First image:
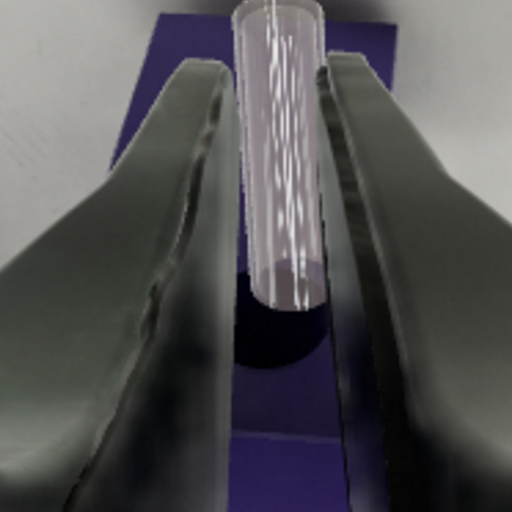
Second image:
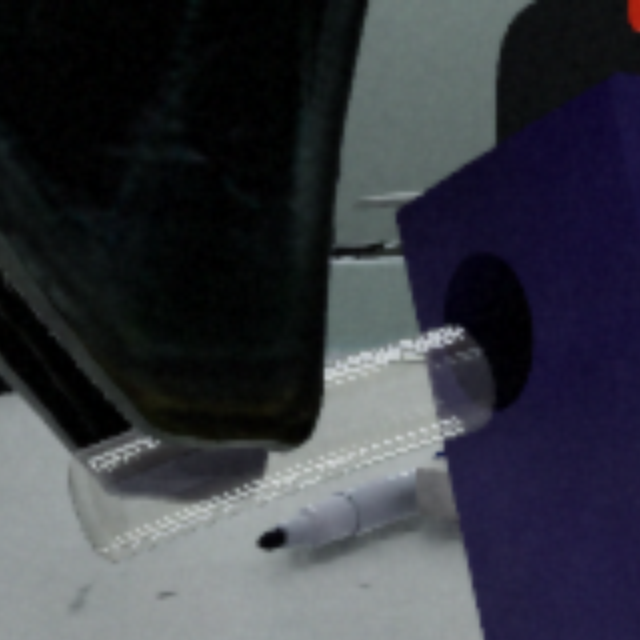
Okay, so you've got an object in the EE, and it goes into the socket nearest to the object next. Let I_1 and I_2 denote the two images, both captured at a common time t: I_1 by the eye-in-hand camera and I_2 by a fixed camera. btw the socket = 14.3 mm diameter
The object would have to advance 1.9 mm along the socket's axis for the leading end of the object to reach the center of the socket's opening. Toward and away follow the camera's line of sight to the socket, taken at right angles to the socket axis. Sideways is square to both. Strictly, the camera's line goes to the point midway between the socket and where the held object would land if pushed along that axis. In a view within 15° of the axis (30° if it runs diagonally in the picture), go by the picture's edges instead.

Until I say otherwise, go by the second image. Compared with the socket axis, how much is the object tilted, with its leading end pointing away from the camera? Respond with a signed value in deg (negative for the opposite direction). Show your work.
If it were straight, the object would be seen about 59° from end-on
It's seen about 57° from end-on
Its back end leans 59 - 57 = 2° towards the camera, so its leading end points away from the camera
Final answer: 2
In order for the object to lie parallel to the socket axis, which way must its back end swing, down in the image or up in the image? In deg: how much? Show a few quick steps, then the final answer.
Leading end at (459, 378)
30 mm back along its center line: (148, 486)
If it were straight, that would be at (129, 438)
The difference has a component of 50.3 px down in the image
At about 12.6 px/mm, that's 50.3 / 12.6 = 4.0 mm
Its back end leans asin(4.0 / 30) = 8° that way, so its leading end points up in the image
Final answer: Up, 8 degrees
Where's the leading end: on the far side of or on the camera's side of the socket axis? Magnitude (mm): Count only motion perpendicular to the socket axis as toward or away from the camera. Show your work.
The second image: leading end at (459, 378), socket at (486, 331)
The first image: leading end at (294, 281), socket at (266, 316)
Let g be the gap along the axis, d the offset away from the second image's camera, and s the offset downward in the second image
s ≈ 3.9 mm
In the second image it looks 2.7 mm out along the axis: 0.85 g + 0.53 d - 0.01 s = 2.7
In the first image it looks 3.4 mm across the axis (right is positive): 0.95 d + 0.32 s = 3.4
Solving: g = 1.8 mm, d = 2.3 mm
Final answer: Far side, 2.3 mm
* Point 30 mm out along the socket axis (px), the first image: (253, 113)
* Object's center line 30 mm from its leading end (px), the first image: (280, 52)
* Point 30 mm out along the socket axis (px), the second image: (152, 383)
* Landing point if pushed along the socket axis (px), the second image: (478, 376)
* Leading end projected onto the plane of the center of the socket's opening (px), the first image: (294, 293)
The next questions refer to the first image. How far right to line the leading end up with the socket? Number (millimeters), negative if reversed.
-3.3
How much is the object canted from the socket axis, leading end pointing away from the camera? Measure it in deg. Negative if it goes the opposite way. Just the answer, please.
-8
